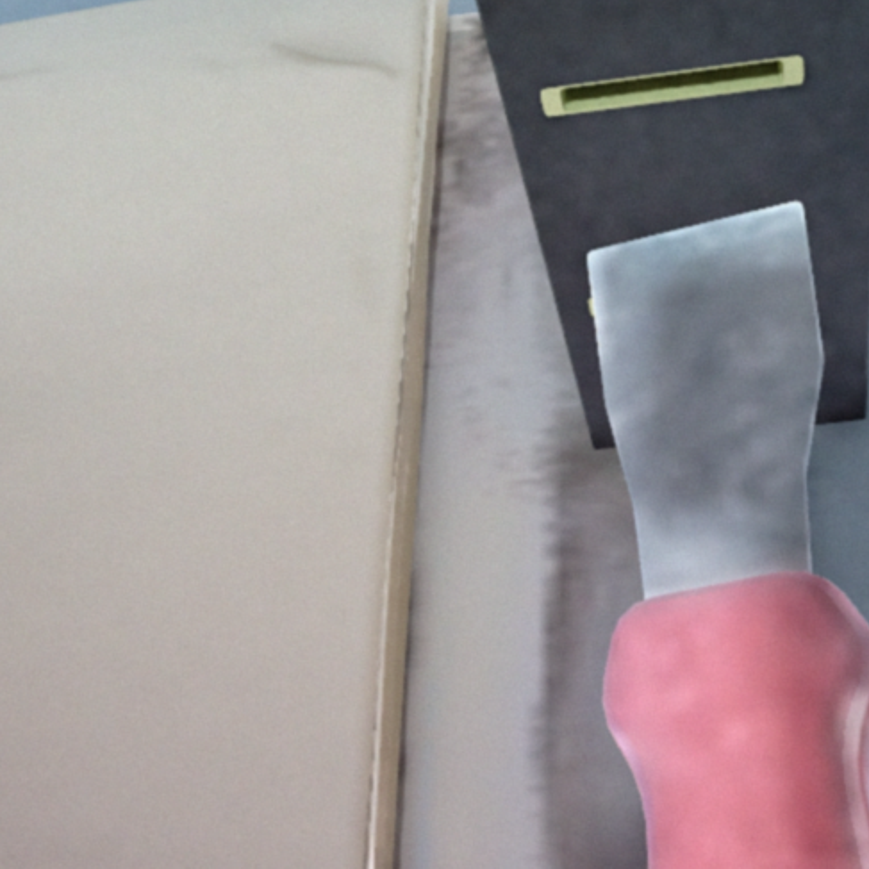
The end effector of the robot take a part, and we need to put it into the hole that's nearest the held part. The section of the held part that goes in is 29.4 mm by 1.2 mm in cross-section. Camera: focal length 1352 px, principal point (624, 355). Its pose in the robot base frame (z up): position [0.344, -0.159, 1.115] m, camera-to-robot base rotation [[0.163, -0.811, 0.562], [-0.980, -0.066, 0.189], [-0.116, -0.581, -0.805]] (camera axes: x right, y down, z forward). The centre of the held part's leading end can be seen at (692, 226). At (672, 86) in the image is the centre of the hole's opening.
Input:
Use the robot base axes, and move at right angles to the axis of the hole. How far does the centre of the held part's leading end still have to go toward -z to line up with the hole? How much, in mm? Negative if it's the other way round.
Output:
3
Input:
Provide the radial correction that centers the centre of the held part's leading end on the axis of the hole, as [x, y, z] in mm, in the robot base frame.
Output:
[-0.1, 0.6, -2.9]
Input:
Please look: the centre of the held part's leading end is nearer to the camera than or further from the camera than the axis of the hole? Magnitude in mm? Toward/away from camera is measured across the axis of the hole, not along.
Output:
nearer, 3 mm
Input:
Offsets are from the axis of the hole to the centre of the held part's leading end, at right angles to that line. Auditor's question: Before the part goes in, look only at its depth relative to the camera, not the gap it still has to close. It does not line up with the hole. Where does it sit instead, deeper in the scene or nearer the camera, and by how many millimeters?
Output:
Nearer the camera, 3 mm
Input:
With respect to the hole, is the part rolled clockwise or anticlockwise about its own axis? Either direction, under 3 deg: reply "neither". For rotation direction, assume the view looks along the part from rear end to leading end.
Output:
anticlockwise
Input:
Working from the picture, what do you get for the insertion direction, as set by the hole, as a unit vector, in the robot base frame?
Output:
[0.98, 0.22, 0.00]
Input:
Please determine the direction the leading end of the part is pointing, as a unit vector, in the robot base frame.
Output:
[0.97, 0.22, -0.04]
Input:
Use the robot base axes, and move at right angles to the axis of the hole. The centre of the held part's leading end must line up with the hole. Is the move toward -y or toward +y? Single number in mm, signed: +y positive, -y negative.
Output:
1
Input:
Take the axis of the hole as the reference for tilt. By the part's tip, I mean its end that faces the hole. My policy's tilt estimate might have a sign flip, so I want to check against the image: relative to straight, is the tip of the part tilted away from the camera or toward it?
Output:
The tip is tilted away from the camera.
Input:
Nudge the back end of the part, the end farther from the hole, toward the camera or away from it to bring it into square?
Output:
Away from it
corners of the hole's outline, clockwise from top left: (558, 88), (783, 59), (784, 84), (563, 112)
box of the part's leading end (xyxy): [588, 195, 799, 256]
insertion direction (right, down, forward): [-0.06, -0.81, 0.59]
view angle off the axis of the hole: 43 deg
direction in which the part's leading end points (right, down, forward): [-0.06, -0.78, 0.62]
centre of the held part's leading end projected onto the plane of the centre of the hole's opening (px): (674, 71)
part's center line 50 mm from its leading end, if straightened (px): (731, 566)
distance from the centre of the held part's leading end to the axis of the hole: 3 mm
